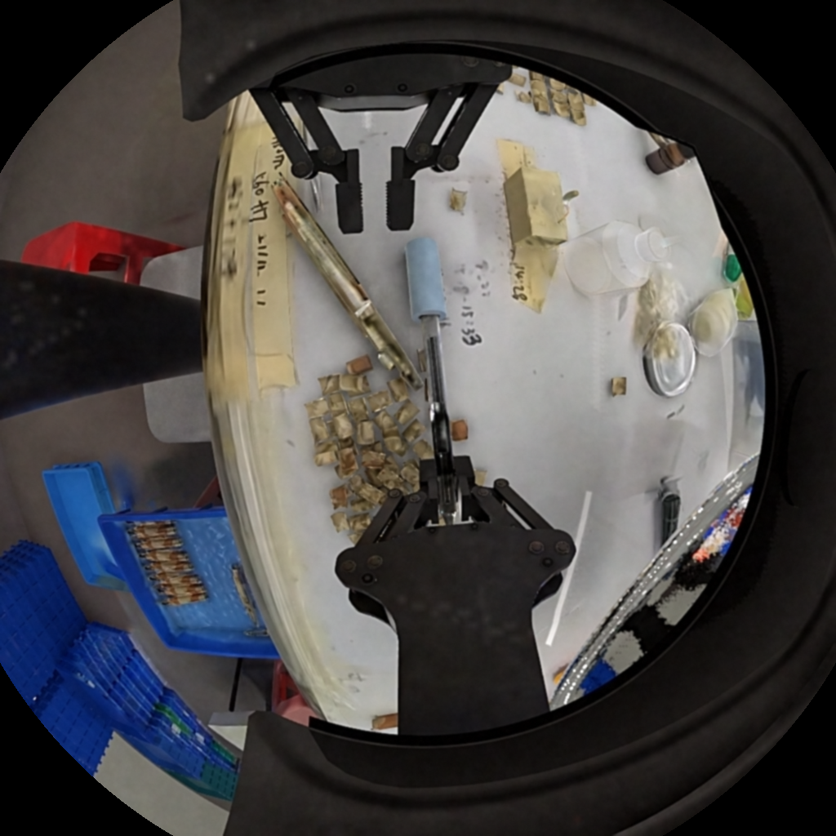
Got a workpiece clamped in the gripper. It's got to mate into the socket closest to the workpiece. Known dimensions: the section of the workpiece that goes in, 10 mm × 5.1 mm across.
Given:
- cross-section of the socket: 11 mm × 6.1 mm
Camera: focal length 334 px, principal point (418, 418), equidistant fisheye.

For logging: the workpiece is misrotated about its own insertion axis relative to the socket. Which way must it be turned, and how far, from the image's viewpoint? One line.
clockwise 11.1 degrees
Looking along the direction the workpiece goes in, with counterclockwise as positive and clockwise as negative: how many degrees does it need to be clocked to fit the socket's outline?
-11.1°
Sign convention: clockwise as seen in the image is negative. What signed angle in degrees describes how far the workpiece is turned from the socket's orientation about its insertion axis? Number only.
11.1
